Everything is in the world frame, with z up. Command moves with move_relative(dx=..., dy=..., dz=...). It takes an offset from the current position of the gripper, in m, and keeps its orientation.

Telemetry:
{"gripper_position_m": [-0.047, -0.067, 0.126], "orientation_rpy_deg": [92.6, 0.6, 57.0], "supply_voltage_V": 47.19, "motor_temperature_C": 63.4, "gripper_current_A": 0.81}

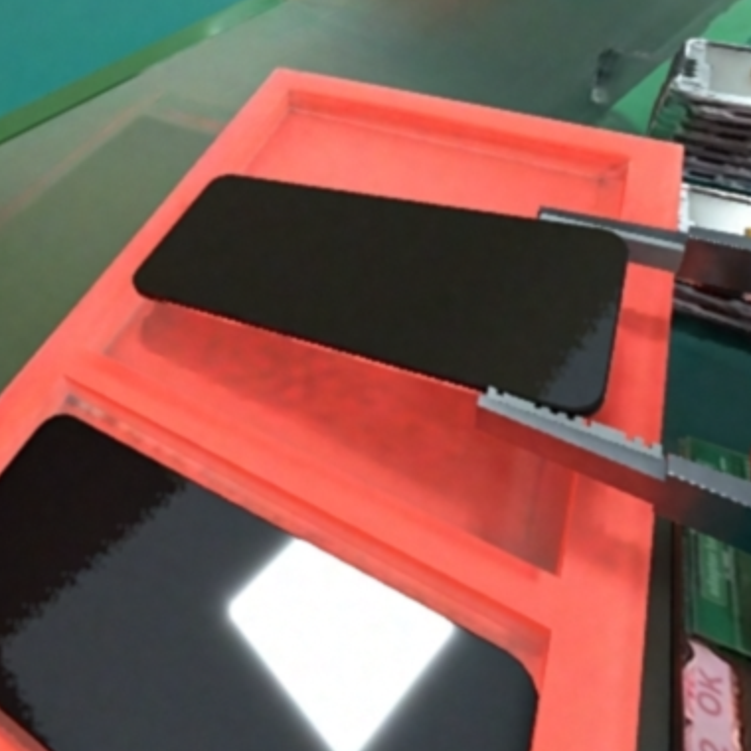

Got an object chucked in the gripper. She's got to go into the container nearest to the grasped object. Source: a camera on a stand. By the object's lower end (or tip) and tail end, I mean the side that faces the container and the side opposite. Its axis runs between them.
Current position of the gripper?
[-0.047, -0.067, 0.126]
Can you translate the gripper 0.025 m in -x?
move_relative(dx=-0.025, dy=0.000, dz=0.000)
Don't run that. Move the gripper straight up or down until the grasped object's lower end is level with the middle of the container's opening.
move_relative(dx=0.000, dy=0.000, dz=-0.020)
